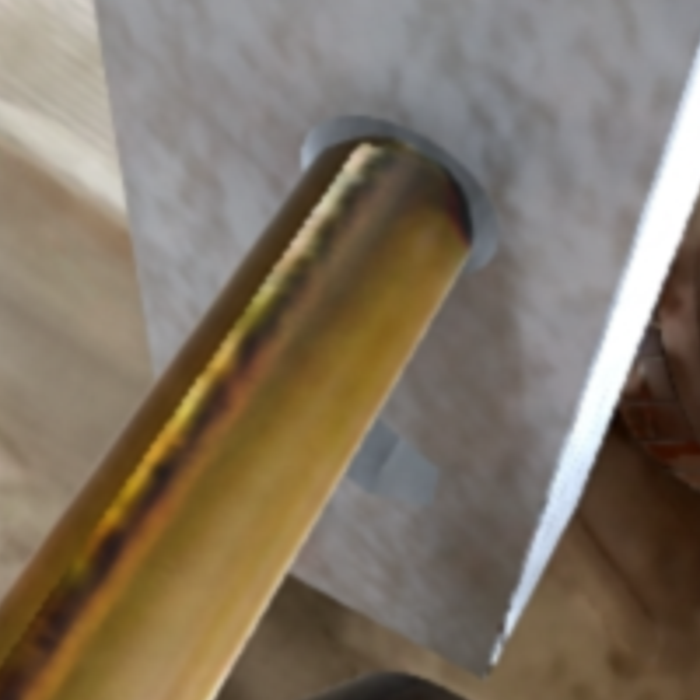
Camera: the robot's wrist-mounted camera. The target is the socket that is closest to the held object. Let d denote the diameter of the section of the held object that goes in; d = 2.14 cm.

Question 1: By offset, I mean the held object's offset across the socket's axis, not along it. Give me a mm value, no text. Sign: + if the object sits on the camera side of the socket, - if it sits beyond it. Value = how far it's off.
5.2
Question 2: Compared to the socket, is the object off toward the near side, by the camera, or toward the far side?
Toward the near side, 5.2 mm.
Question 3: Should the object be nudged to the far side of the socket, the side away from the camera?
Yes
